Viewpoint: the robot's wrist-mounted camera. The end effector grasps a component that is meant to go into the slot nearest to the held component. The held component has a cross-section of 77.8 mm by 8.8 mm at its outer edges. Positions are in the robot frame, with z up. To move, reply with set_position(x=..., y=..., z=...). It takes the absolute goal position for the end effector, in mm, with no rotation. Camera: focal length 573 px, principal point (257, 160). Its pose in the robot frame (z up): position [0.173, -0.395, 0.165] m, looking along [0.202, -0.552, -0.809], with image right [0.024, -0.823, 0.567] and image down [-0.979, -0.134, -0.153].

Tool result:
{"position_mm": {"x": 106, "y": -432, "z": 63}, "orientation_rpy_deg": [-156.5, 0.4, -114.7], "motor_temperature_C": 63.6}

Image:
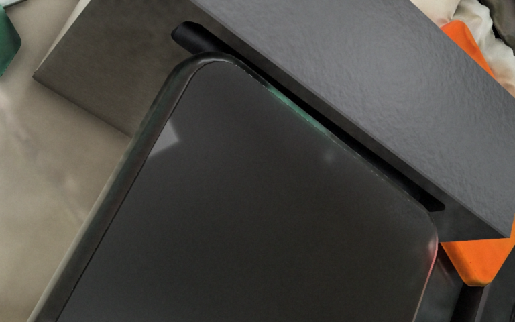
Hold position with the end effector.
set_position(x=106, y=-432, z=63)

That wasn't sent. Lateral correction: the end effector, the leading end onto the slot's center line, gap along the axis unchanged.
set_position(x=107, y=-430, z=60)

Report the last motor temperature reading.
63.6 C
